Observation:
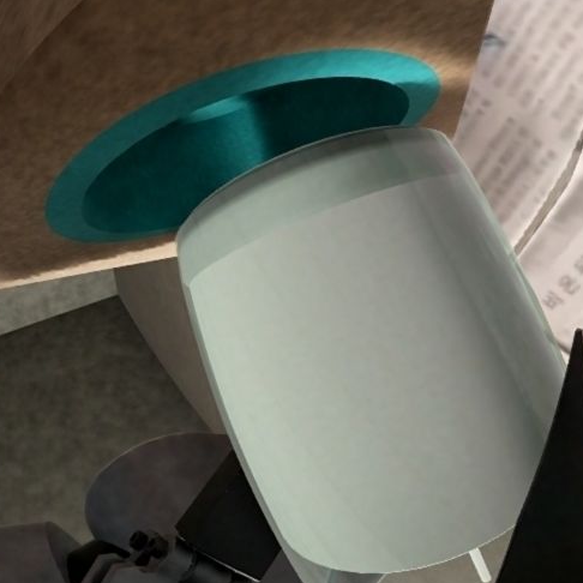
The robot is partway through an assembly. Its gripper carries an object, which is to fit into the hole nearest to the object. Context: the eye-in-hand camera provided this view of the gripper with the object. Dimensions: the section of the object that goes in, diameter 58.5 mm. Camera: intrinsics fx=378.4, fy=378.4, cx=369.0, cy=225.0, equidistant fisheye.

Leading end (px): (313, 195)
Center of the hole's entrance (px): (250, 171)
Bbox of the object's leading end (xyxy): [173, 118, 444, 247]
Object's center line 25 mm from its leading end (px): (363, 321)
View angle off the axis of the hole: 75°
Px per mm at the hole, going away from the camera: 1.4
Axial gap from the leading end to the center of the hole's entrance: 8 mm
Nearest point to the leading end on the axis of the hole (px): (264, 213)
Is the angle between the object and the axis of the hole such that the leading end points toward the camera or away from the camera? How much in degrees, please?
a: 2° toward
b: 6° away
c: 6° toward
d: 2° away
b
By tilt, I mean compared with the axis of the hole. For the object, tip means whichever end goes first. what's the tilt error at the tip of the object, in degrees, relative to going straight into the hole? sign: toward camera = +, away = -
-6°
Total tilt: 6°
